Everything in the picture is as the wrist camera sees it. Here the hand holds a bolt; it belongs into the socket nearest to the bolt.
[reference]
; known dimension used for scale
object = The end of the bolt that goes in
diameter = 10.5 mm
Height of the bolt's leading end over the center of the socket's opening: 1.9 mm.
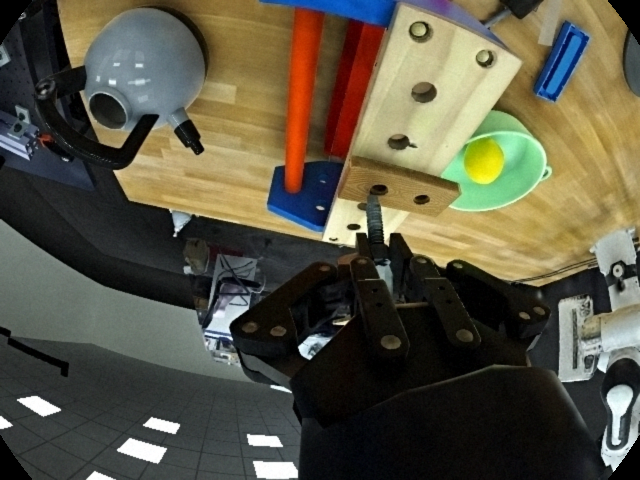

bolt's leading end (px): (372, 197)
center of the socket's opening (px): (379, 190)
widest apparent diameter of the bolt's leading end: 11 px
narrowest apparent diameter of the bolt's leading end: 6 px
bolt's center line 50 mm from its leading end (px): (377, 260)
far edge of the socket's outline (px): (379, 195)
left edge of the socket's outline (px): (370, 190)
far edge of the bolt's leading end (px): (372, 200)
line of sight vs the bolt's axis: 55 degrees
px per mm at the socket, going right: 1.4
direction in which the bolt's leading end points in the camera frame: [0.02, -0.90, 0.44]
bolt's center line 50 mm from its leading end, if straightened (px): (373, 260)
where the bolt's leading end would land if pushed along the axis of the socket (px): (372, 195)

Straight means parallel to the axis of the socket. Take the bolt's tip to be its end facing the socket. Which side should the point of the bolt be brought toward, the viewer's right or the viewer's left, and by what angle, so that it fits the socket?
The viewer's right, 3°

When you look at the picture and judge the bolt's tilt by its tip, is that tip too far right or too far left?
The tip is too far left.

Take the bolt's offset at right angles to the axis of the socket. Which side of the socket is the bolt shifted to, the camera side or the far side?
The far side, 5.8 mm.

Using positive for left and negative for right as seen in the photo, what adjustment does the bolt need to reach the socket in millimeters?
-5.3 mm
